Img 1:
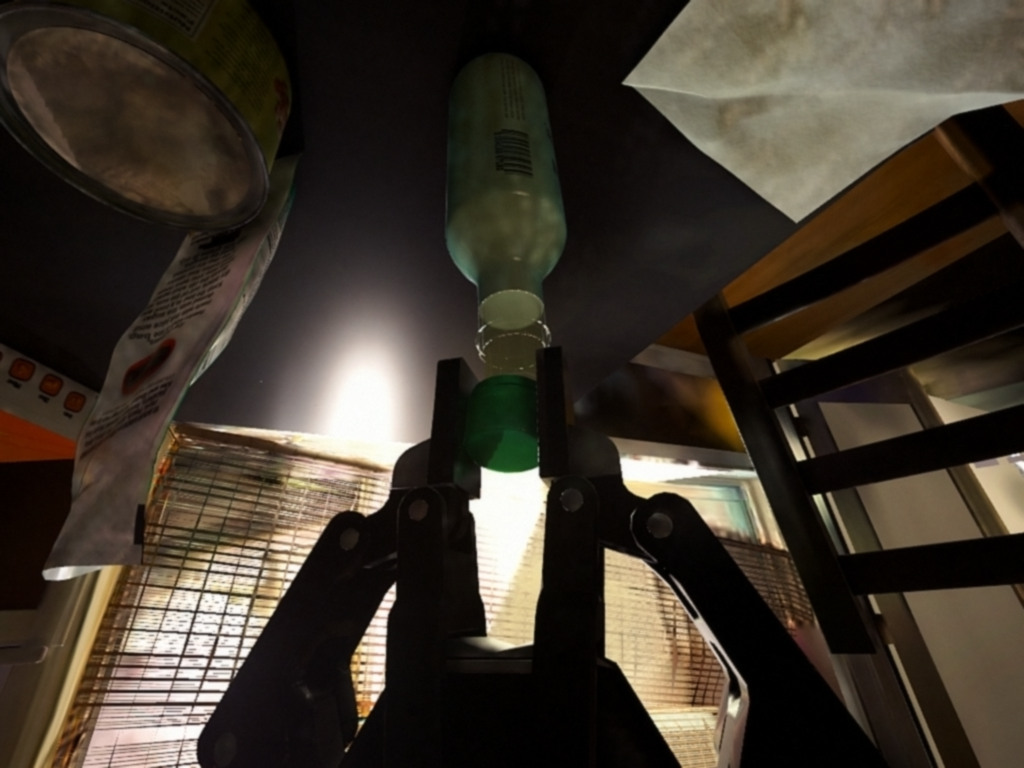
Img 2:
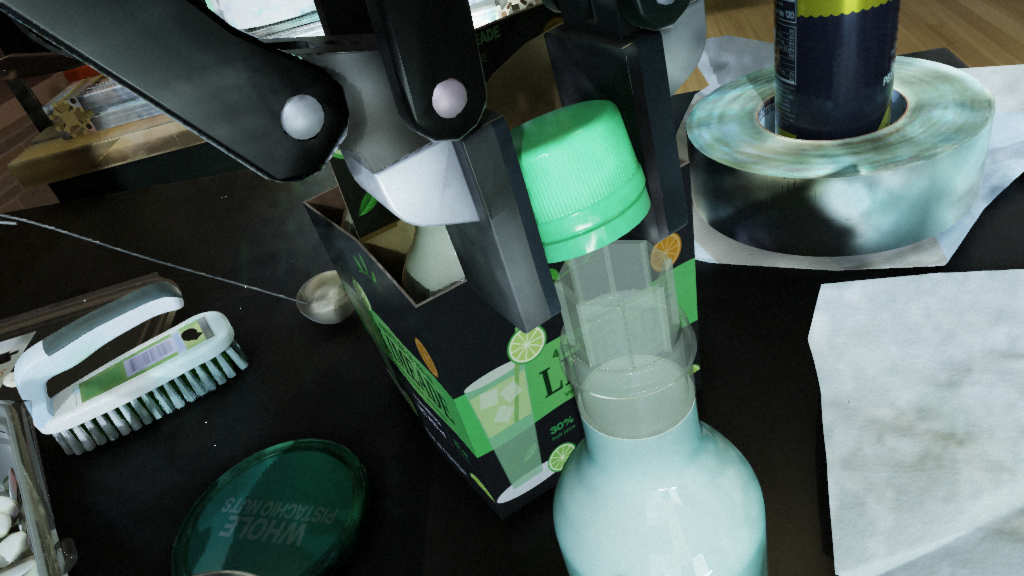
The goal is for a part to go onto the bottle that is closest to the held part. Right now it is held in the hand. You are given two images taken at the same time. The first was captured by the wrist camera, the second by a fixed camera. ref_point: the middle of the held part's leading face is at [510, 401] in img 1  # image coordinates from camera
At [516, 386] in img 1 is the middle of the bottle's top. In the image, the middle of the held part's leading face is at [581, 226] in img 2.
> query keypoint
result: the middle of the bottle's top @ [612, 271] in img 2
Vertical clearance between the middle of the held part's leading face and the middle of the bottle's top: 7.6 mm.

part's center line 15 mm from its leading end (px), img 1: [507, 442]
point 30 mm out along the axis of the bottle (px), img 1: [522, 476]
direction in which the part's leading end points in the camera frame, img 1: [0.05, -0.75, 0.65]
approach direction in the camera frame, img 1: [-0.05, -0.88, 0.47]
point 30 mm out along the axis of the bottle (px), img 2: [583, 112]
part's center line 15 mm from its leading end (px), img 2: [549, 148]
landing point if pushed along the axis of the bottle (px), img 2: [588, 262]
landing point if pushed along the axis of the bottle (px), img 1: [509, 379]
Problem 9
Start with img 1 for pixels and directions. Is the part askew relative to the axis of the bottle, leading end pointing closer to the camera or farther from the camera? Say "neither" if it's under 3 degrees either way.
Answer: farther
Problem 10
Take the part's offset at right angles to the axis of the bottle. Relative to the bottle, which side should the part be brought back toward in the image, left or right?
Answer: Right
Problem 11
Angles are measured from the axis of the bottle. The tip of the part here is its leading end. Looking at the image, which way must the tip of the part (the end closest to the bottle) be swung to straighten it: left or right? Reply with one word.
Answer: left
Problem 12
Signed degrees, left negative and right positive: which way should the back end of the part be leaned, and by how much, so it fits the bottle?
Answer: +5.8°
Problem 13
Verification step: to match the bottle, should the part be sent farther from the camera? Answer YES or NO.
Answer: YES
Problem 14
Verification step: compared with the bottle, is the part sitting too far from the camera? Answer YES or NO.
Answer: NO
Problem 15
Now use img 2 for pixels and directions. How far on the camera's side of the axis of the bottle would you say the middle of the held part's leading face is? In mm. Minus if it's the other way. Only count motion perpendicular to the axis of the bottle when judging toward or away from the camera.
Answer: -4
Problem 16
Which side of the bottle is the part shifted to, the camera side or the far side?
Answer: The far side, 4 mm.
